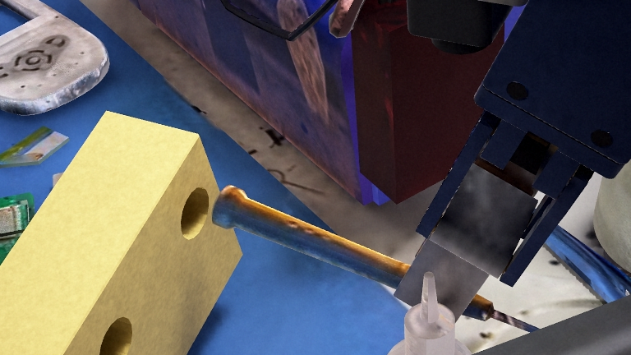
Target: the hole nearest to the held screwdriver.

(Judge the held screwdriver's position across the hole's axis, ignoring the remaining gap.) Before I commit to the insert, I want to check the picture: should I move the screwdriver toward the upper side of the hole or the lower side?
Move it toward the lower side in the picture.
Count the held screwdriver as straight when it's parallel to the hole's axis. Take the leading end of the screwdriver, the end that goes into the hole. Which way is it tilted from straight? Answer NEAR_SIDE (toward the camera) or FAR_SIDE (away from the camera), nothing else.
NEAR_SIDE
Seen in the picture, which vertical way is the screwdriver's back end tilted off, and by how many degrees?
Down, 6°
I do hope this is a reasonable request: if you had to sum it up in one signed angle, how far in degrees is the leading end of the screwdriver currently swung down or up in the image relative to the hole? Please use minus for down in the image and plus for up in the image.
+6°
